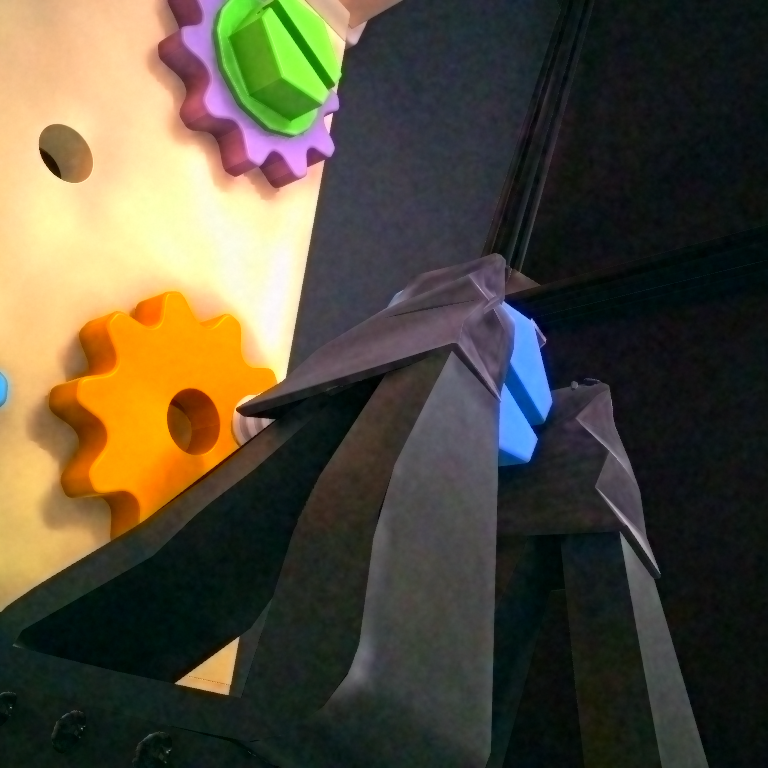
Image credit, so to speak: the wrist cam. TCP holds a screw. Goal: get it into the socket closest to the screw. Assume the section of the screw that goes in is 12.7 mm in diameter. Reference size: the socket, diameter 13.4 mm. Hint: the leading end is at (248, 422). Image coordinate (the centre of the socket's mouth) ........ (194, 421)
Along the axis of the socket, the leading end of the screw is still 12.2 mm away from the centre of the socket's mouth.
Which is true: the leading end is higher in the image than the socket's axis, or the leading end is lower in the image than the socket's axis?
lower
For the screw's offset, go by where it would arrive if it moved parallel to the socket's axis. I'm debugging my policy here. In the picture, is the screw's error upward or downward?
Downward
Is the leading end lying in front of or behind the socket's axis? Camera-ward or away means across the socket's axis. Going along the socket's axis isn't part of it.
behind
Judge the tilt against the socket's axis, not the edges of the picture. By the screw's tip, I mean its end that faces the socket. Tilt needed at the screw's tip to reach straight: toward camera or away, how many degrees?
Toward, 2°
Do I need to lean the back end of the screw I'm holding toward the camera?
No.
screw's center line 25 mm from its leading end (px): (343, 404)
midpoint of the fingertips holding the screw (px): (537, 326)
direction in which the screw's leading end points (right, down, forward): [-0.77, 0.16, 0.62]
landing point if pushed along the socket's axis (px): (207, 432)
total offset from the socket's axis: 3.7 mm
